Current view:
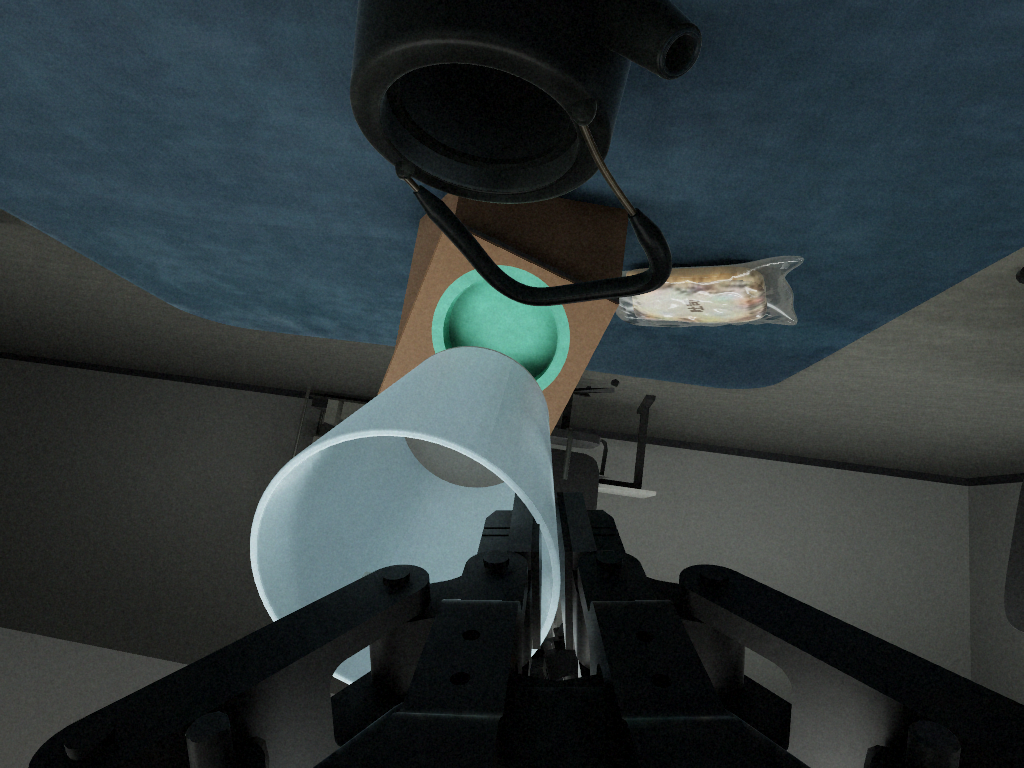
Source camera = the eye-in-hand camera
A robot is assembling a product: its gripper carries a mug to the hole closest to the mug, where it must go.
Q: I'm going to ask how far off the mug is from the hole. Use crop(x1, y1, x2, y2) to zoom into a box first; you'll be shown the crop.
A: crop(290, 200, 690, 600)
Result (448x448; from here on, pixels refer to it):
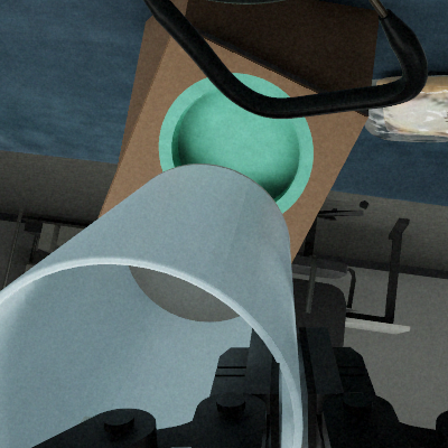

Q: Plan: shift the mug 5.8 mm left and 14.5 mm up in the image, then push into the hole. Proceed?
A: Not yet. Tilt the mug's rear end 3° left, pivoting on its leading end. Then make that move, and push it straight in.

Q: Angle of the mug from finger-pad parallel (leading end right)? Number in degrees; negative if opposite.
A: 3

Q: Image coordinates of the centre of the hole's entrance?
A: (234, 152)

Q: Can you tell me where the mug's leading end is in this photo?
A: (204, 246)

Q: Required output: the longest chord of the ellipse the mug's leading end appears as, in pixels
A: 171 px

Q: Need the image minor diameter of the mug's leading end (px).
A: 157 px

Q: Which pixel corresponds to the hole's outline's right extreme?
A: (299, 155)

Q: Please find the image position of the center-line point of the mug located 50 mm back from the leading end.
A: (177, 307)

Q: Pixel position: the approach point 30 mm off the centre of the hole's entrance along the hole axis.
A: (222, 166)

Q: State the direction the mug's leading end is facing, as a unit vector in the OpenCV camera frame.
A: [0.10, -0.30, 0.95]

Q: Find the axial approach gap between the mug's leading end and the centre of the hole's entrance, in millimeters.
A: 93.2 mm

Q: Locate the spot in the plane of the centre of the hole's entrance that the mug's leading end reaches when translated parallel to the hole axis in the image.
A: (246, 181)

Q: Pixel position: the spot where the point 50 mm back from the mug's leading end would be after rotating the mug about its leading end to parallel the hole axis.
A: (167, 305)
